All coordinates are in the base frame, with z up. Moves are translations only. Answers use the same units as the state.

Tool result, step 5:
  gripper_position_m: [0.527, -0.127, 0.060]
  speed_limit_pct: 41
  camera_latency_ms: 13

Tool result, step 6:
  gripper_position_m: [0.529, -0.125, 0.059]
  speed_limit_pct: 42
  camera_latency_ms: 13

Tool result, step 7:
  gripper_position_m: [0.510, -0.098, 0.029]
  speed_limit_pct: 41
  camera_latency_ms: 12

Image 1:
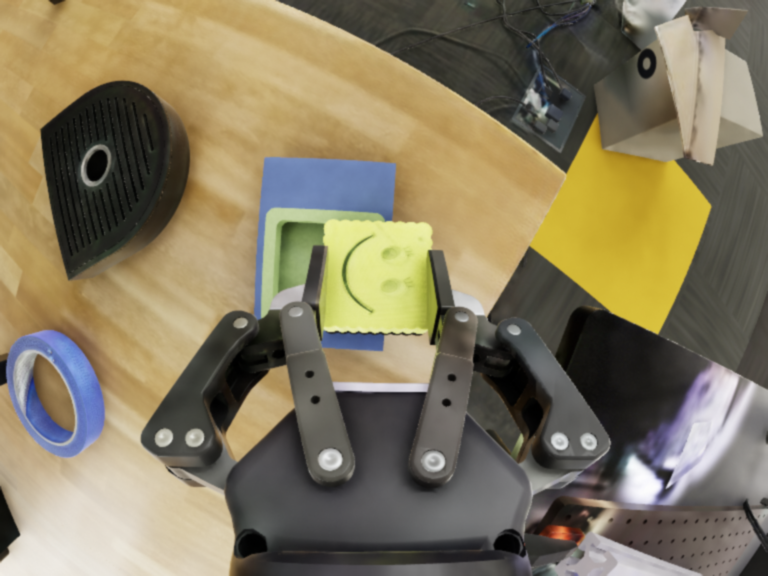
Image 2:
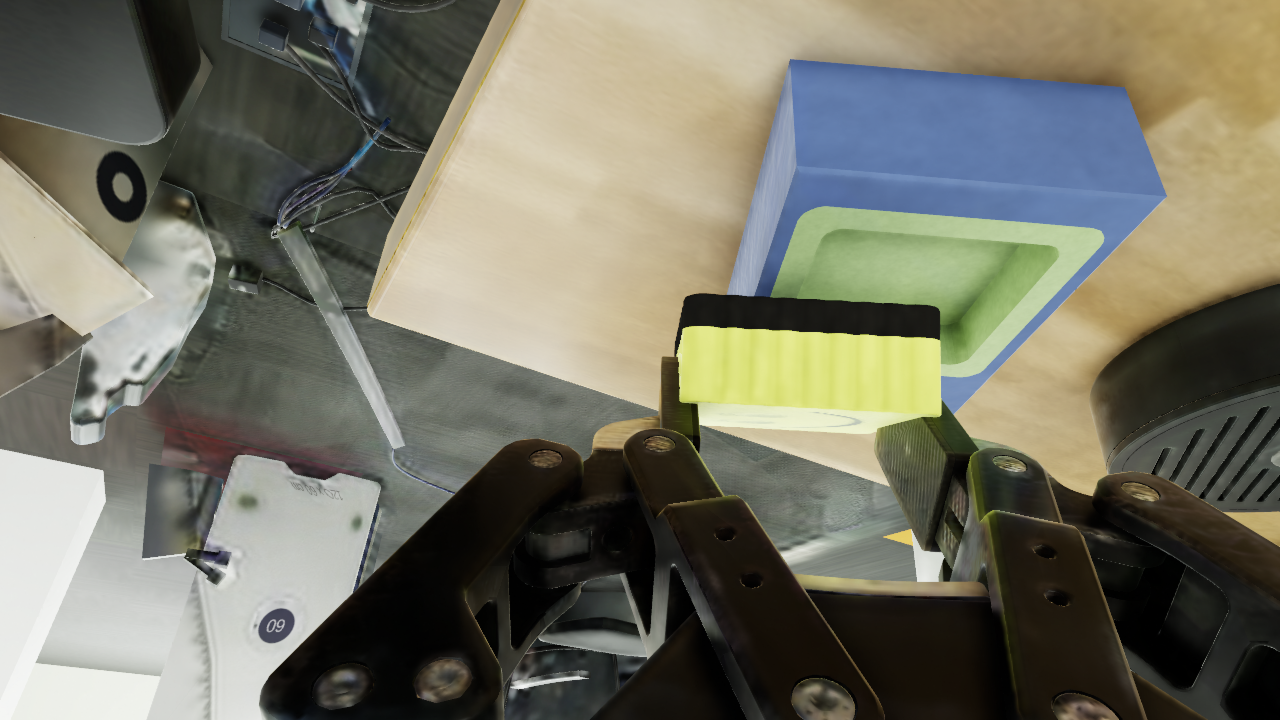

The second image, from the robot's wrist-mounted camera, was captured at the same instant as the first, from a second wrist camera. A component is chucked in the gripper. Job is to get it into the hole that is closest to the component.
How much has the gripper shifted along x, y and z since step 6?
[-0.019, 0.027, -0.030]
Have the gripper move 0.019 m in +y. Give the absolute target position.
[0.510, -0.079, 0.029]
